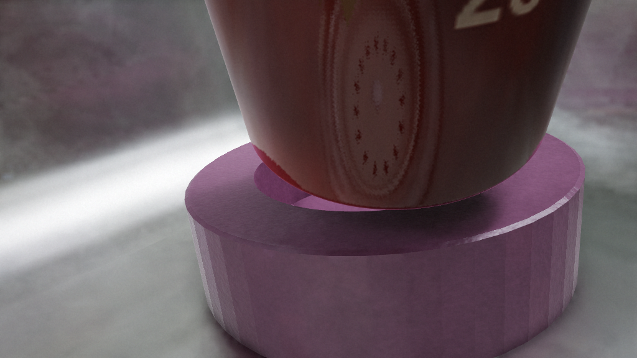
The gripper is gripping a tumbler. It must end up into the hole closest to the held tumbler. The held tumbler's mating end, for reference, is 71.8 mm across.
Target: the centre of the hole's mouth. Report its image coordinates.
(374, 160)

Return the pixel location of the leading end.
(391, 111)

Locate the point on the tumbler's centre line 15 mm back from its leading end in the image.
(391, 55)

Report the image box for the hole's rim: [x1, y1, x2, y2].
[253, 126, 502, 211]

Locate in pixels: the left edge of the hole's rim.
(256, 169)

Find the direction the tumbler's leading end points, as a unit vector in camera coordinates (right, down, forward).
[0.10, 0.73, 0.67]

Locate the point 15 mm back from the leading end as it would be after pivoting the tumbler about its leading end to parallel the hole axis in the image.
(387, 47)

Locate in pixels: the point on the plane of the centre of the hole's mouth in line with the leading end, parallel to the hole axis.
(396, 191)

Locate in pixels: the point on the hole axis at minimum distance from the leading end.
(368, 91)

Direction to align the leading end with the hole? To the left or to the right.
left

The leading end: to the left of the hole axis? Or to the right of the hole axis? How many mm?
5.5 mm right

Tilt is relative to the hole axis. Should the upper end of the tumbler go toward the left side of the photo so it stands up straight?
Yes

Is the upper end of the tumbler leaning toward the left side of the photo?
No

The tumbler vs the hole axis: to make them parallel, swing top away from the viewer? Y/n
yes

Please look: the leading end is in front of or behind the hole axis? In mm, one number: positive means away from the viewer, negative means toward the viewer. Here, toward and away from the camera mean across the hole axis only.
-25.7

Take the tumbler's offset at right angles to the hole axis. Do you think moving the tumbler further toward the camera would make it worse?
Yes
